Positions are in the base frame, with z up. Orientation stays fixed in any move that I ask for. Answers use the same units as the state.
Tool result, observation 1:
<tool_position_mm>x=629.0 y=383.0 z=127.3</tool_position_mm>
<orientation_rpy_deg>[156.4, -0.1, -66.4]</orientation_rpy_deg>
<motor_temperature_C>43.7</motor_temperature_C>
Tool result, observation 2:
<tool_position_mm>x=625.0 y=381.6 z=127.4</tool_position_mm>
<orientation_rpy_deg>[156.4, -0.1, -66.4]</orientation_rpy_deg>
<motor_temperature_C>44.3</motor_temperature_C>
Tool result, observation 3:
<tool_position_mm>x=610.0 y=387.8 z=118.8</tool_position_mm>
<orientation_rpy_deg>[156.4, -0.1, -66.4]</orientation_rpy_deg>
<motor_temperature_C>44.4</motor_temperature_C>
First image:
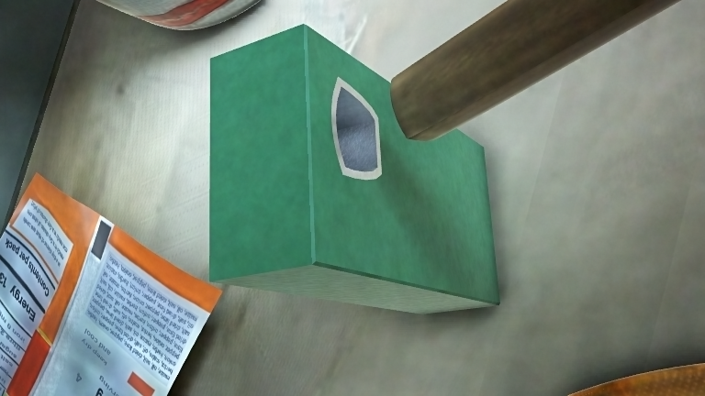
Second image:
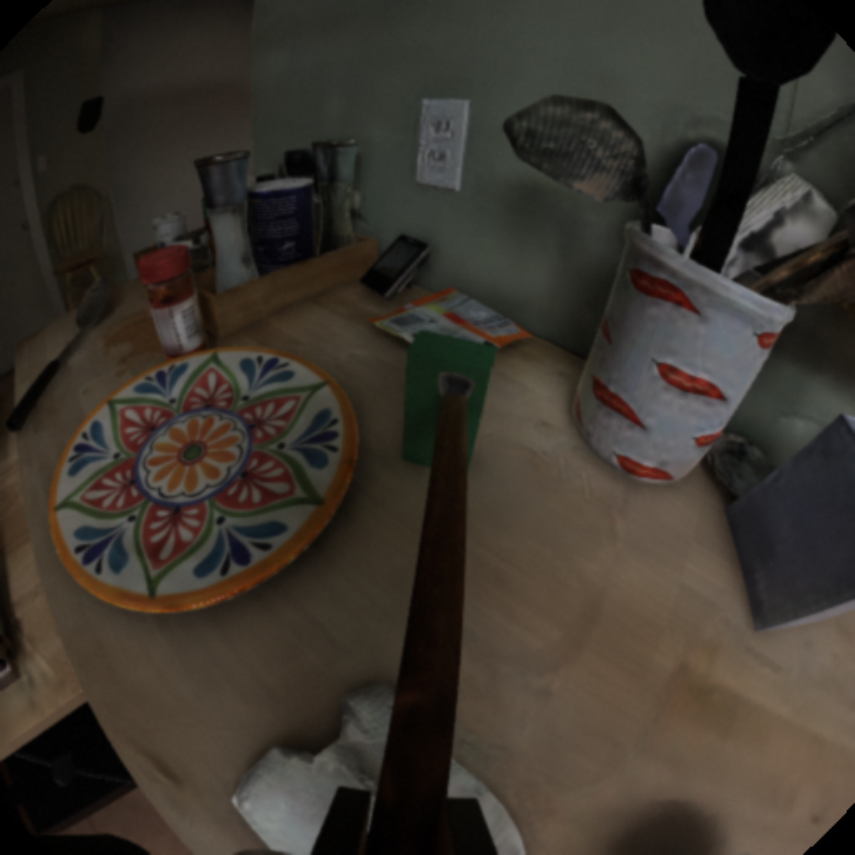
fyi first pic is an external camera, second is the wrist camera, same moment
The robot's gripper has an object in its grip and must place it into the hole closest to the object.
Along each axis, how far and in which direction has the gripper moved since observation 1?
x=-19.0 y=4.8 z=-8.5

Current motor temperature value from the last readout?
44.4 C

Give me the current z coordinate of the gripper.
118.8
